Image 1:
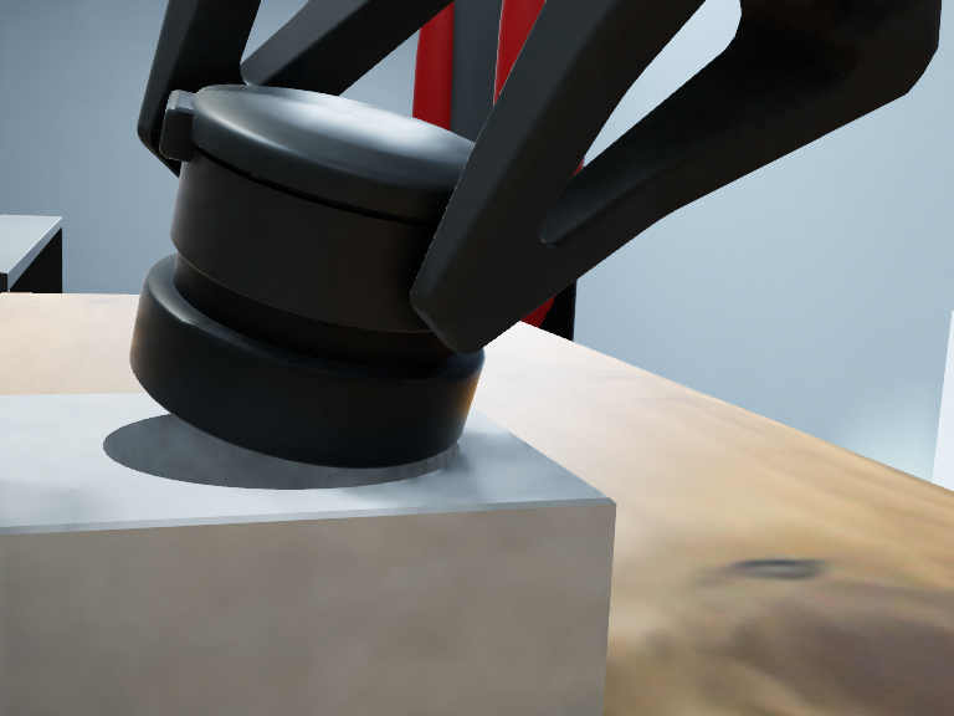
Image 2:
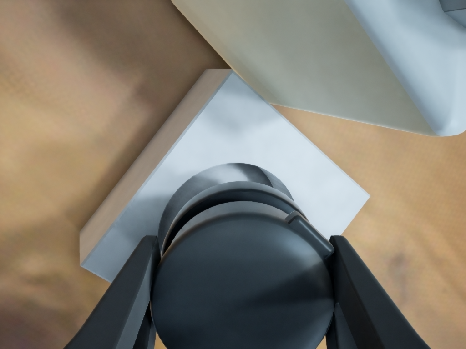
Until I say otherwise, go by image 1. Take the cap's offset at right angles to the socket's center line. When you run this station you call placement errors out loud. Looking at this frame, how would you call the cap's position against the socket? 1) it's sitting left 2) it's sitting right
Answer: 2
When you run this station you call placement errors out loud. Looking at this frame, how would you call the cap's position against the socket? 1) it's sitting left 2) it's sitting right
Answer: 2
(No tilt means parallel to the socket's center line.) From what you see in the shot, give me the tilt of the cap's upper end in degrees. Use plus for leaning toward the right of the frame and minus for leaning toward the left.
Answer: 11°
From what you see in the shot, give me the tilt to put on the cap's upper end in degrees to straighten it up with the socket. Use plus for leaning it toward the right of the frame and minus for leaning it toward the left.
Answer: -11°
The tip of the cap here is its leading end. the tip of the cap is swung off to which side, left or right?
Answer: left
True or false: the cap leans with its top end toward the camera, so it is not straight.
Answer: True
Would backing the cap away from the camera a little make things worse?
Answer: Yes
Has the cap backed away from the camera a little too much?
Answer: Yes
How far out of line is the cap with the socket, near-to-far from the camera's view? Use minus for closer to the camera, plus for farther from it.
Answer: +3 mm
